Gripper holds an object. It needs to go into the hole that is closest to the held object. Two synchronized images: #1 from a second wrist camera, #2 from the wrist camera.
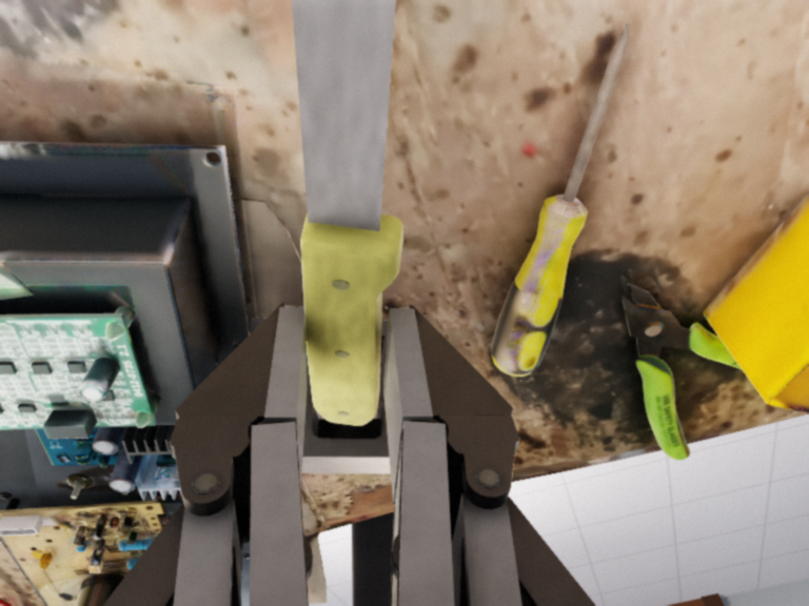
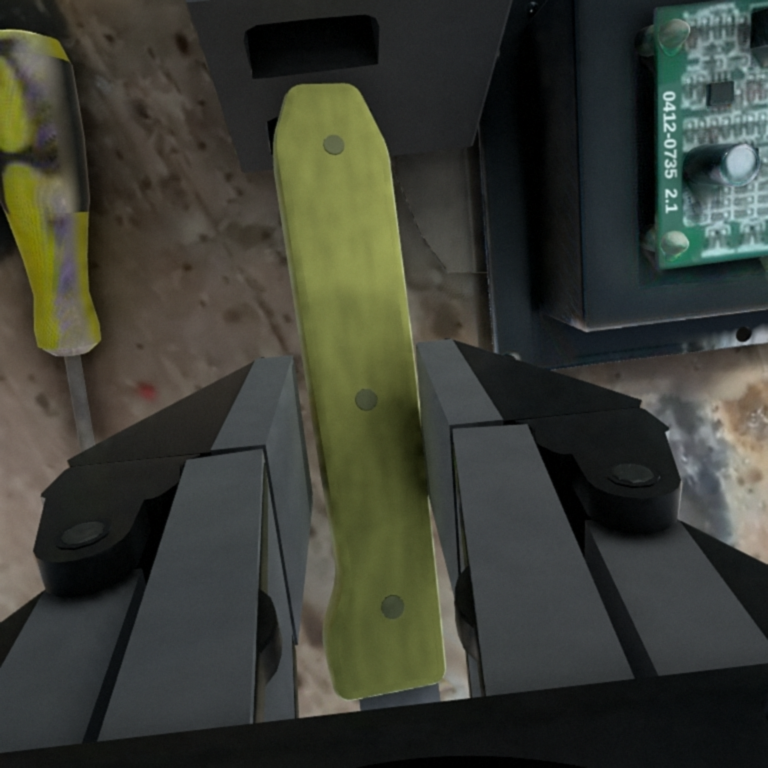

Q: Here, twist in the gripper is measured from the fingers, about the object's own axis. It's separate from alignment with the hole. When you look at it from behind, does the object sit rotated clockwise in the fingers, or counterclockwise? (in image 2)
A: clockwise
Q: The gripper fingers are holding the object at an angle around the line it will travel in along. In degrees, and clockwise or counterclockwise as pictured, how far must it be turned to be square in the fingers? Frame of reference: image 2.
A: 9 degrees, counterclockwise
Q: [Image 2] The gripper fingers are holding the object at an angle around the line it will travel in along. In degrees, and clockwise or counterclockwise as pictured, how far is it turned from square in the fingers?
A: 9 degrees, clockwise
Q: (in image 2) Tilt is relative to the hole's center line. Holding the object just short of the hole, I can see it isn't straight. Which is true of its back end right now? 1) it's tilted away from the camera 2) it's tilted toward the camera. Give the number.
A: 1
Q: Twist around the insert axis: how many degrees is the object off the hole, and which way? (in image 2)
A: 7°, clockwise
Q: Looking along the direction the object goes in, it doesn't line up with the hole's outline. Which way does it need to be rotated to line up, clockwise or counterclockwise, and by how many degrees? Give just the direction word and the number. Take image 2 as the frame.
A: counterclockwise 7
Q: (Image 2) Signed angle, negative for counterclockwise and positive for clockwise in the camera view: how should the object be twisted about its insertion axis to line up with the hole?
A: -7°
